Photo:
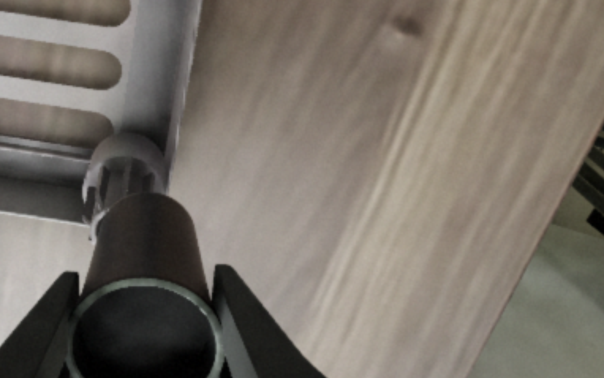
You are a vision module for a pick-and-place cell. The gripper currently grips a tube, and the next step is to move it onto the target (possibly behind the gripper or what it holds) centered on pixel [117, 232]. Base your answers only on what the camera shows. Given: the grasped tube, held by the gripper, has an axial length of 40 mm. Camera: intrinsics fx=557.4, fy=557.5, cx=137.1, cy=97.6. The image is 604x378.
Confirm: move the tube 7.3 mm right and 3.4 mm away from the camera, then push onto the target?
Not yet. That move goes the wrong way. Shift the tube 7.3 mm left and 3.4 mm away from the camera. Then push it straight on.
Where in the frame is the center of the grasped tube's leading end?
(147, 232)
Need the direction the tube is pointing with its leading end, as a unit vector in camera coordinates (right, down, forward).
[0.03, -0.27, 0.96]
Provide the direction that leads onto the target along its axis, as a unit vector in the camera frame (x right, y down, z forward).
[0.04, -0.27, 0.96]
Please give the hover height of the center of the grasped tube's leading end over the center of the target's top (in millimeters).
4.8 mm
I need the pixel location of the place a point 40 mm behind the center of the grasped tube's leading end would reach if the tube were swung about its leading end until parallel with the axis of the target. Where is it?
(141, 350)
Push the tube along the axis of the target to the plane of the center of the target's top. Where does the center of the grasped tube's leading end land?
(148, 222)
